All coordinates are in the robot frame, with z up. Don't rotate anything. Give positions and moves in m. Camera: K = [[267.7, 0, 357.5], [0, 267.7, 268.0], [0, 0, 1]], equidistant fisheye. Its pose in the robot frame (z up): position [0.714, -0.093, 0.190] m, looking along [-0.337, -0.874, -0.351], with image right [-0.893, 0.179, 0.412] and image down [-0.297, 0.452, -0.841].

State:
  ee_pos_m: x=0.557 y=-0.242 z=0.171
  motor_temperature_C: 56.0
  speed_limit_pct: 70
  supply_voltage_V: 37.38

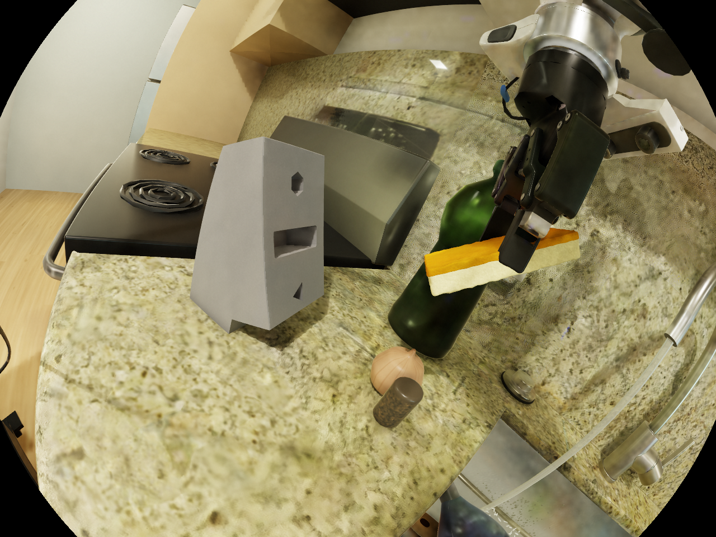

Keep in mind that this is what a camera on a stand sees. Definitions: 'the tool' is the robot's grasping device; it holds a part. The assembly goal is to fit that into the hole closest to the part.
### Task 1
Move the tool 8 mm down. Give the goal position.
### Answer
x=0.557 y=-0.242 z=0.163
